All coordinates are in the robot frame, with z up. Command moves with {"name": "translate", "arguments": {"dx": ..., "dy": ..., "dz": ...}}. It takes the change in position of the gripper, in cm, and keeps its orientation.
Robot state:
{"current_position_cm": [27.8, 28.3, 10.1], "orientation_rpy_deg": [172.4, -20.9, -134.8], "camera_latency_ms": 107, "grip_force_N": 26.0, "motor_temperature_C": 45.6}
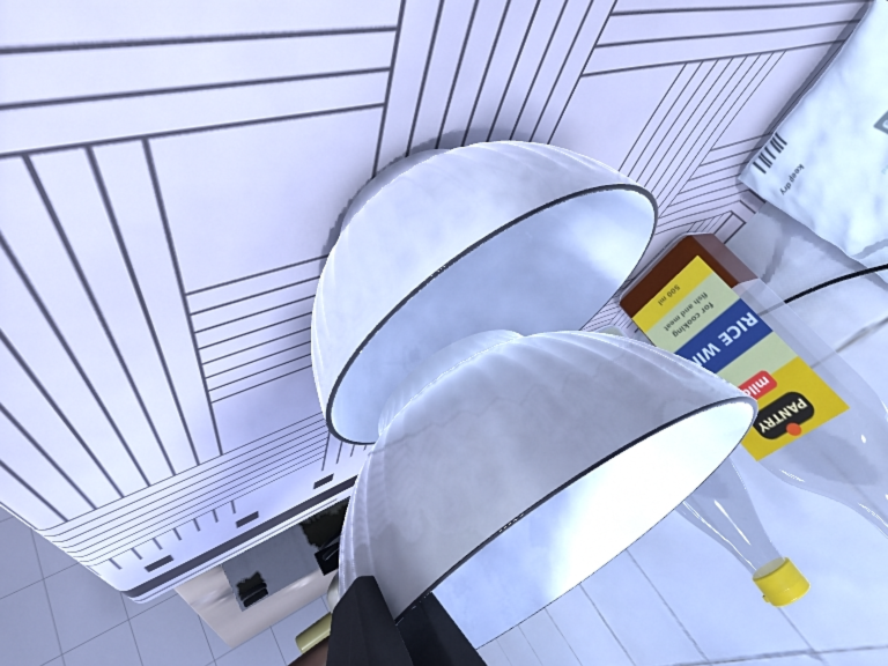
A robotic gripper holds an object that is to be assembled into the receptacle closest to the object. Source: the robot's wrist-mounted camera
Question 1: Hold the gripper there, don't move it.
{"name": "translate", "arguments": {"dx": 0.0, "dy": 0.0, "dz": 0.0}}
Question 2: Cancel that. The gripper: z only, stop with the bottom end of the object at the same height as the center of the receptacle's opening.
{"name": "translate", "arguments": {"dx": 0.0, "dy": 0.0, "dz": -0.7}}
